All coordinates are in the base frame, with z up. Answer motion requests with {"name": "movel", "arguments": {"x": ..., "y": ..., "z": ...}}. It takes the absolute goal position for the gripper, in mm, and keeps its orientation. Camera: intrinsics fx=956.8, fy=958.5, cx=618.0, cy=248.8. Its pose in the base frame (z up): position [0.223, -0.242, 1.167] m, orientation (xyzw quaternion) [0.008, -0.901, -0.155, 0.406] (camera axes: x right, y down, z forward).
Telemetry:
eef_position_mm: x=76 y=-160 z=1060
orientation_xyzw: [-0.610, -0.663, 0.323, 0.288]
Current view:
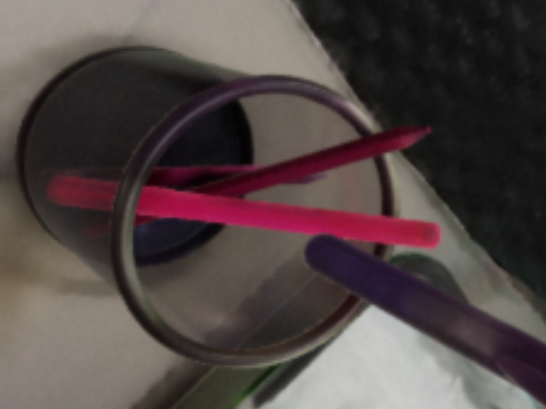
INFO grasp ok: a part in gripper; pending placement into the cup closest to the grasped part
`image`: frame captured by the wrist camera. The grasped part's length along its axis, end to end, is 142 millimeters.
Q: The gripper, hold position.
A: {"name": "movel", "arguments": {"x": 76, "y": -160, "z": 1060}}
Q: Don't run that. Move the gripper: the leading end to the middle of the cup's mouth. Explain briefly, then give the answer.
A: Now at x=76 y=-160 z=1060
Move by x=-7 y=4 z=-35
x: 76 - 7 = 69
y: -160 + 4 = -156
z: 1060 - 35 = 1025
Final answer: {"name": "movel", "arguments": {"x": 69, "y": -156, "z": 1025}}
